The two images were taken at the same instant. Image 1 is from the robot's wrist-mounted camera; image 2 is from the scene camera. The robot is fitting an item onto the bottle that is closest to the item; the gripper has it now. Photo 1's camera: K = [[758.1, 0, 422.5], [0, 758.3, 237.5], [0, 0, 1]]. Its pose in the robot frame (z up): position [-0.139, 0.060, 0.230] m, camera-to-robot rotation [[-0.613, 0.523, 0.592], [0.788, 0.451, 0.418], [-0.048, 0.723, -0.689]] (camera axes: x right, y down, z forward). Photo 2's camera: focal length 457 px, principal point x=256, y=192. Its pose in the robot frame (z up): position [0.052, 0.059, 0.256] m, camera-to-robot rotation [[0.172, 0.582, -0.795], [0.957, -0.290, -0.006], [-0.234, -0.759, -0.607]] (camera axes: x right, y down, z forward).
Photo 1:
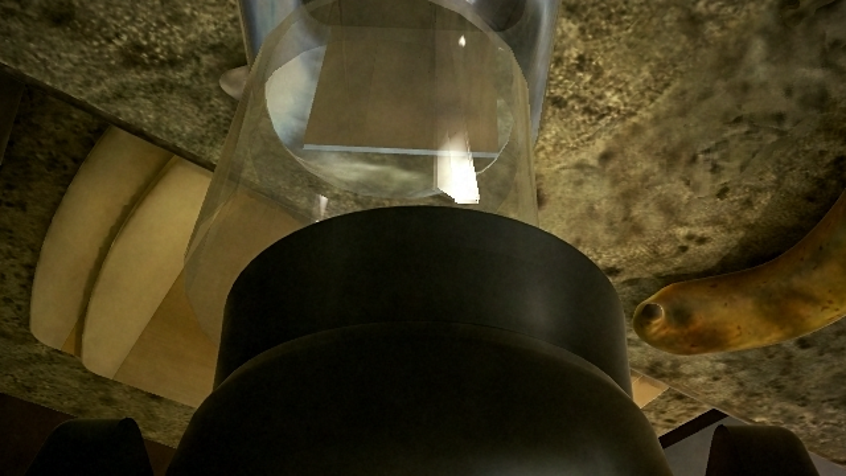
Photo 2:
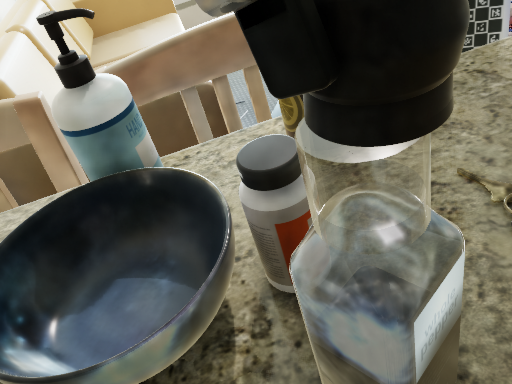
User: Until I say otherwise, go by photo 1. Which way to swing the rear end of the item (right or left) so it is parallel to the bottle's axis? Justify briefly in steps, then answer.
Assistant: Leading end at x=423, y=342
10 mm back along its center line: x=422, y=416
If it were straight, that would be at x=419, y=415
The difference has a component of 2.8 px right
At about 8.92 px/mm, that's 2.8 / 8.92 = 0.3 mm
Its rear end leans asin(0.3 / 10) = 2° that way, so its leading end points left
Answer: Left

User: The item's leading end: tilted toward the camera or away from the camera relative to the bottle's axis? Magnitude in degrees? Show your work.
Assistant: If it were straight, the item would be seen about 54° from end-on
It's seen about 55° from end-on
Its rear end leans 55 - 54 = 1° away from the camera, so its leading end points toward the camera
Answer: Toward, 1°

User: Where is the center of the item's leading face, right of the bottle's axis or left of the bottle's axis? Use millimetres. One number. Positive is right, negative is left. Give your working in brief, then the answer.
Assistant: Leading end at x=423, y=342, bottle at x=362, y=316
Gap along the axis ≈ 2.3 mm
Pushed straight on, it lands at x=424, y=327
Its miss has a component of 62.8 px right
Scale that way ≈ 8.17 px/mm
Offset = 62.8 / 8.17 = 7.7 mm
Answer: 7.7

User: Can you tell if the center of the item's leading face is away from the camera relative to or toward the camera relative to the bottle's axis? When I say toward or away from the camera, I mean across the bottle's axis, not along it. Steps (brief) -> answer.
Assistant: Photo 1: leading end at x=423, y=342, bottle at x=362, y=316
Photo 2: leading end at x=375, y=107, bottle at x=359, y=123
Let g be the gap along the axis, d the offset away from photo 1's camera, and s the offset to the right in photo 1
s ≈ 7.7 mm
In photo 1 it looks 2.3 mm out along the axis: 0.8 g + 0.6 d - 0.03 s = 2.3
In photo 2 it looks 4.7 mm out along the axis: 0.85 g - 0.34 d + 0.4 s = 4.7
Solving: g = 2.3 mm, d = 1.1 mm
Answer: Away
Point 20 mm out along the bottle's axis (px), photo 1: x=342, y=469
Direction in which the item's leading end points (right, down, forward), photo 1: [0.02, -0.74, 0.67]
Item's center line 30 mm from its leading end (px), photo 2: x=371, y=16
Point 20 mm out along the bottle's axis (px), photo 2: x=353, y=67
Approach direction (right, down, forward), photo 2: [0.23, 0.76, 0.61]
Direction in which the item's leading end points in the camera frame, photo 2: [0.20, 0.77, 0.61]
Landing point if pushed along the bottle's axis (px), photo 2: x=376, y=113

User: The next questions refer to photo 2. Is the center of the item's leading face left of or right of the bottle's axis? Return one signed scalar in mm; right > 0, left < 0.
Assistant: 5.7

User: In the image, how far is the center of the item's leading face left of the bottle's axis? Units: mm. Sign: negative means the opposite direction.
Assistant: -5.7
